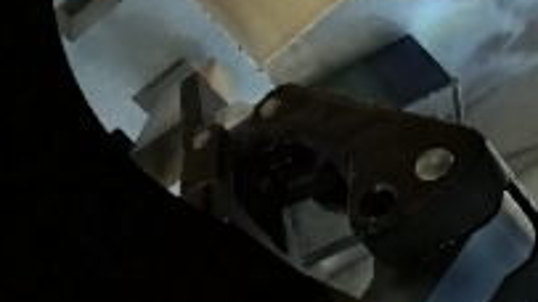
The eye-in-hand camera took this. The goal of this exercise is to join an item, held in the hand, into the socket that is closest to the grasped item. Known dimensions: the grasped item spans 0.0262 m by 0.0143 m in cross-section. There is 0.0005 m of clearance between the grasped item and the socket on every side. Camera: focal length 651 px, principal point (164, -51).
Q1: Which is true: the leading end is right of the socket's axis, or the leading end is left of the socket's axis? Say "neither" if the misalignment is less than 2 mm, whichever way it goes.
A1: right
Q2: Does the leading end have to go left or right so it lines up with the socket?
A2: left
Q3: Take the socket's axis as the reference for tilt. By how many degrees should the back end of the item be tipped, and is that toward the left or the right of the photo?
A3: 11°, toward the right.
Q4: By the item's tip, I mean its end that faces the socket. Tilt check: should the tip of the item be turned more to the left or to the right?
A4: left
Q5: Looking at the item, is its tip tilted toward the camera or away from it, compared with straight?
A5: away
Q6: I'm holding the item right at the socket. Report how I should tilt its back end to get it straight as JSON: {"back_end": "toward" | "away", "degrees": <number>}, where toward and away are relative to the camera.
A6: {"back_end": "away", "degrees": 22}
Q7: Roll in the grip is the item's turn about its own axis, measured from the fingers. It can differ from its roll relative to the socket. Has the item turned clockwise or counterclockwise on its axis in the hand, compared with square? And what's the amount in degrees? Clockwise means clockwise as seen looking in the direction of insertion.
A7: clockwise, 1°
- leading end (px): (198, 88)
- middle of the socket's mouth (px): (168, 89)
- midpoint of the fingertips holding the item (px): (169, 127)
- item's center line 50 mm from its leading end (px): (184, 128)
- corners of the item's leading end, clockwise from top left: (161, 92), (213, 55), (235, 85), (182, 121)
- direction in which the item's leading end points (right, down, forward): [0.14, -0.04, 0.99]
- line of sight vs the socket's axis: 33°
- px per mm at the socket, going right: 2.5
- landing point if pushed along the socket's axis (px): (196, 83)
